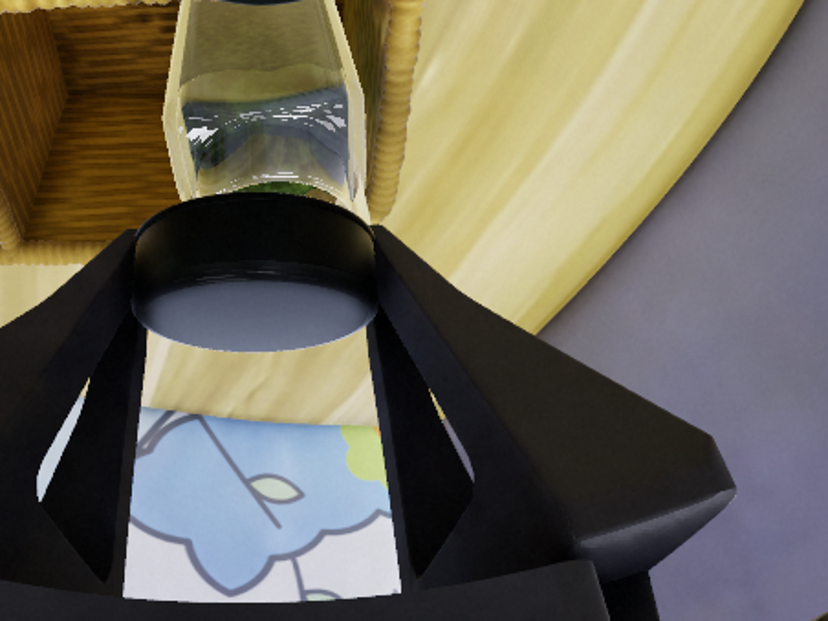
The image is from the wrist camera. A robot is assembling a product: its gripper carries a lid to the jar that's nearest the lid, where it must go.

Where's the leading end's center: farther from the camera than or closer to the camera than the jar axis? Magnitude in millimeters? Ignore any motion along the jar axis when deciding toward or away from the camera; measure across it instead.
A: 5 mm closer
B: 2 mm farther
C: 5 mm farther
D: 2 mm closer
A

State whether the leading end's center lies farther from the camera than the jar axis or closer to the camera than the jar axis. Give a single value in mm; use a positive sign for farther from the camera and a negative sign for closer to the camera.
-5

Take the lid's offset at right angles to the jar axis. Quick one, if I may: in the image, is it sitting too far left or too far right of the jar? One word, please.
left

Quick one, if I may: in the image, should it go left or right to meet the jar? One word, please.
right

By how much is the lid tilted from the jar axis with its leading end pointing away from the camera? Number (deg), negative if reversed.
-15

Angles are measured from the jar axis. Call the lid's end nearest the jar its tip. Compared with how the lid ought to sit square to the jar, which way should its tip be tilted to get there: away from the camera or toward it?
Away from the camera
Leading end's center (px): (254, 251)
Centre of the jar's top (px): (275, 244)
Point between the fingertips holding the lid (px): (254, 252)
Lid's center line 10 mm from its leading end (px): (255, 303)
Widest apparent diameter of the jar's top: 192 px
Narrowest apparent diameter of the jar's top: 125 px
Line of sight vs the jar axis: 50 degrees
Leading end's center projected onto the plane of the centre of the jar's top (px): (254, 227)
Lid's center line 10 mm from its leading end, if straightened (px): (256, 296)
